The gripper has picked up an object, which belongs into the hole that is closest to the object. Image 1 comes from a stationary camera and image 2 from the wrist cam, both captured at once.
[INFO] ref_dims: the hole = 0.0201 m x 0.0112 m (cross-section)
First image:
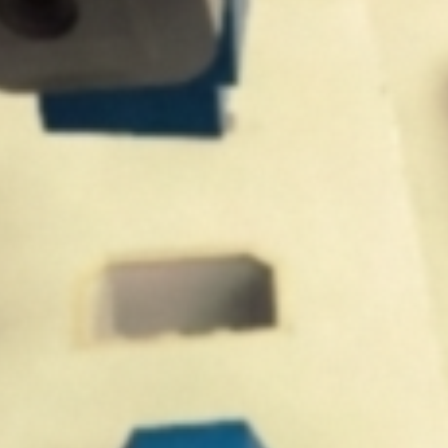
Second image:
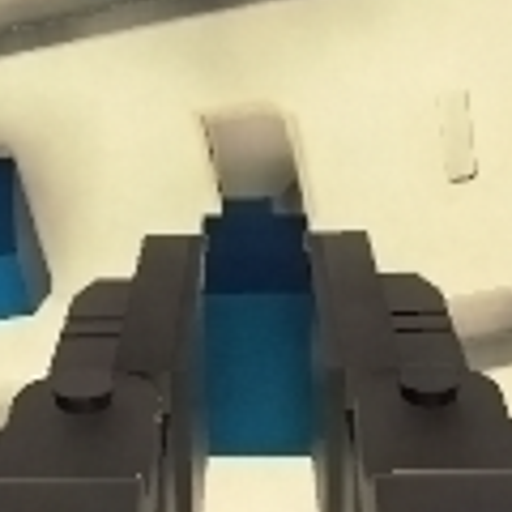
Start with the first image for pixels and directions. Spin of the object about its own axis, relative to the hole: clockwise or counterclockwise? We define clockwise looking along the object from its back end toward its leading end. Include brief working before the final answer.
Across its leading end, its midline runs from (50, 103) to (227, 110)
Matched to the hole, that would run from (49, 114) to (227, 99)
So it's rolled about 10° clockwise
So: Clockwise
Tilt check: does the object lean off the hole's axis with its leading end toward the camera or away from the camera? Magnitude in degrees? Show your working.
If it were straight, the object would be seen about 51° from end-on
It's seen about 47° from end-on
Its back end leans 51 - 47 = 4° toward the camera, so its leading end points away from the camera
So: Away, 4 degrees
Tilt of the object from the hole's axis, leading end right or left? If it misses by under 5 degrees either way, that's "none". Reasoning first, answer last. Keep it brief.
Leading end at (138, 107)
10 mm back along its center line: (129, 25)
If it were straight, that would be at (132, 20)
The difference has a component of 3.4 px left
At about 11.22 px/mm, that's 3.4 / 11.22 = 0.3 mm
Its back end leans asin(0.3 / 10) = 2° that way, so its leading end points right
So: none
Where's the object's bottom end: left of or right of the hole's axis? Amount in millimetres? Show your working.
Leading end at (138, 107), hole at (179, 294)
Gap along the axis ≈ 27.2 mm
Pushed straight in, it lands at (152, 309)
Its miss has a component of 27.8 px left
Scale that way ≈ 9.58 px/mm
Offset = 27.8 / 9.58 = 2.9 mm
So: Left, 2.9 mm
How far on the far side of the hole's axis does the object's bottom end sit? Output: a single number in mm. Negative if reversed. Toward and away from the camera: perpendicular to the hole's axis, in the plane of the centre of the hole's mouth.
-1.8
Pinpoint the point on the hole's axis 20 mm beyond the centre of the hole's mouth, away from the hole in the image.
(171, 150)
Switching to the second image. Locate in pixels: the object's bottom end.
(256, 259)
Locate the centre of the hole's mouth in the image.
(256, 174)
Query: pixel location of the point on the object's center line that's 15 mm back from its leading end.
(258, 325)
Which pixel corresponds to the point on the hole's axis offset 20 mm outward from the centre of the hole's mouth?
(270, 246)
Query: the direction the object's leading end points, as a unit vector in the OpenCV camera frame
[0.03, -0.42, 0.91]
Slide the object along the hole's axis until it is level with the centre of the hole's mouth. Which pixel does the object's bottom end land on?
(239, 158)
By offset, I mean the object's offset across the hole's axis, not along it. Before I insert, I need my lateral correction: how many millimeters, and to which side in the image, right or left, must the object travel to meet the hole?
1.9 mm, right
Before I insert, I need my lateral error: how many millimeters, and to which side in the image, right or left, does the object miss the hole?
1.9 mm, left
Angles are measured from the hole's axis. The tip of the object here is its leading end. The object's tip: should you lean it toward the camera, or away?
toward
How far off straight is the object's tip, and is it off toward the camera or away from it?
2°, away from the camera
